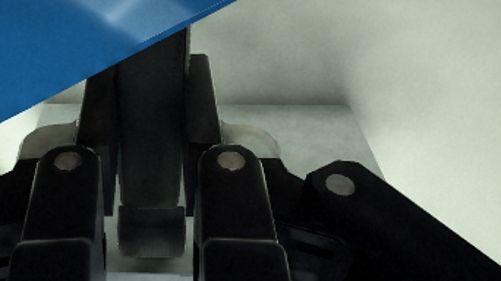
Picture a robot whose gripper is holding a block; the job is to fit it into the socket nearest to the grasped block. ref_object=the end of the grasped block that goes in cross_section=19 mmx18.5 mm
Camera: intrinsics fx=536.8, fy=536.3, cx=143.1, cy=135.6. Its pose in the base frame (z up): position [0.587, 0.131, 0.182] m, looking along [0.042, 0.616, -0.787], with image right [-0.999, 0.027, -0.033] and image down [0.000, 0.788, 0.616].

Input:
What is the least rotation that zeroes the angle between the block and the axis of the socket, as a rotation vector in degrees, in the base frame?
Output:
[11, 0, 0]
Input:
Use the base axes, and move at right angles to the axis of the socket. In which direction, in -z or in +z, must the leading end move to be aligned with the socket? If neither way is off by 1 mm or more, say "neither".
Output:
+z
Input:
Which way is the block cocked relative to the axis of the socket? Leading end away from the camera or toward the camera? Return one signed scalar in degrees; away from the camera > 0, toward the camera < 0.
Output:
11
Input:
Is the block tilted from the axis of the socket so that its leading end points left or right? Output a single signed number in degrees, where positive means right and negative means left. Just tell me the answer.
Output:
0
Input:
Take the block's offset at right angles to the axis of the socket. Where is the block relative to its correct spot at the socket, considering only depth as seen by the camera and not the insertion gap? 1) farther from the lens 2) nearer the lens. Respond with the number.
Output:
1
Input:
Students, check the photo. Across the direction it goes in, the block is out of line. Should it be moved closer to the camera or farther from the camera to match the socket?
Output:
Closer
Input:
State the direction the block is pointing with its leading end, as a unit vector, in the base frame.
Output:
[0.02, 0.98, -0.19]
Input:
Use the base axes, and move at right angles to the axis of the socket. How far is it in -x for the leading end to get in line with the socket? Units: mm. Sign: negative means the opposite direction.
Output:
0.7
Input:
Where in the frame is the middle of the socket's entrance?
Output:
[151, 230]
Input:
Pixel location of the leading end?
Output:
[148, 185]
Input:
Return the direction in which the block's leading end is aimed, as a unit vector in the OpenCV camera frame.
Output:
[0.01, 0.66, 0.75]
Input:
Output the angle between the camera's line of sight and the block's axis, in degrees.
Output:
36°
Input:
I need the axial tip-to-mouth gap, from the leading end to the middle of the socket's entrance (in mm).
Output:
13.5 mm
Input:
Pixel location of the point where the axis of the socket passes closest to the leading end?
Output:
[150, 199]
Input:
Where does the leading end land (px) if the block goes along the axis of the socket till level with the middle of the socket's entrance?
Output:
[149, 216]
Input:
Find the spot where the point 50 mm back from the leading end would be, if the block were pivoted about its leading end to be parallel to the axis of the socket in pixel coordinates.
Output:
[147, 36]
